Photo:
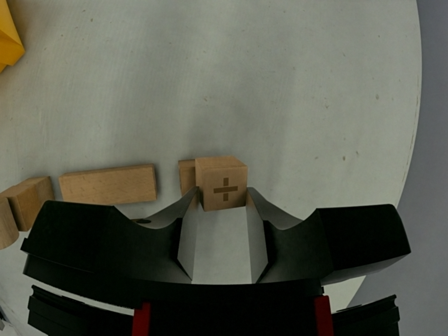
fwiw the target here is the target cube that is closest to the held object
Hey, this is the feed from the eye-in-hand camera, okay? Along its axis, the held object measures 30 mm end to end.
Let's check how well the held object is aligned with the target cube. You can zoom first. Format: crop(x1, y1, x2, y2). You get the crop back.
crop(150, 110, 260, 220)
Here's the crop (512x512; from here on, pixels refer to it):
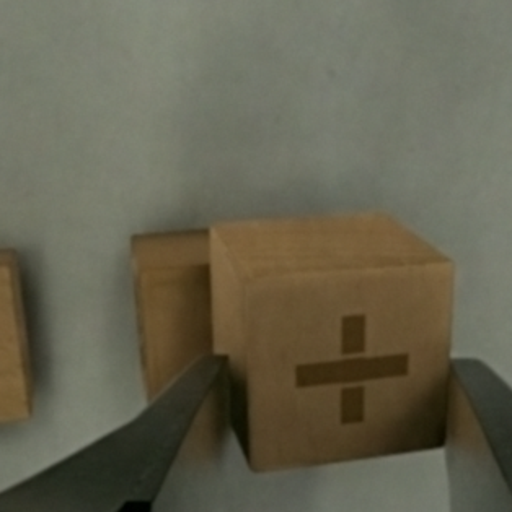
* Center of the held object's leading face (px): (300, 302)
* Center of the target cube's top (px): (233, 348)
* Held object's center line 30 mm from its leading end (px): (353, 370)
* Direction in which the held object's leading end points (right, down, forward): [-0.29, -0.29, 0.91]
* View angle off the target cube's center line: 20°
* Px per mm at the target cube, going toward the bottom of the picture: 5.6
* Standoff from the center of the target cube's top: 3 mm
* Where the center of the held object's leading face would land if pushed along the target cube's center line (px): (296, 297)
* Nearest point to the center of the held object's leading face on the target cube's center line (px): (235, 354)
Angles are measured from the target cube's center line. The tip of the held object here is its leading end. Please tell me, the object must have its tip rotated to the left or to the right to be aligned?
To the right.
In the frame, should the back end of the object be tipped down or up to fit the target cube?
up
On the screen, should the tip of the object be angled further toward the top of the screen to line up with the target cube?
No
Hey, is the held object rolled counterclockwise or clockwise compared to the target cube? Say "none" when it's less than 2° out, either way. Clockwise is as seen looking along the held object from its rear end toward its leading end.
none
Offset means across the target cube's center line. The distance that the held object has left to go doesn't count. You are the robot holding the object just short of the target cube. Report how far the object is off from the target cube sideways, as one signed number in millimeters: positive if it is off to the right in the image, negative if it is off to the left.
+11 mm
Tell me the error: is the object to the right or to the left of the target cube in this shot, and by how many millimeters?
To the right, 11 millimeters
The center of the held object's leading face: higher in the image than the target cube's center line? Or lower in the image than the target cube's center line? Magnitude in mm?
Higher, 8 mm
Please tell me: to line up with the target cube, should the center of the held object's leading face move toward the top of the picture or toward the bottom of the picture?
Down
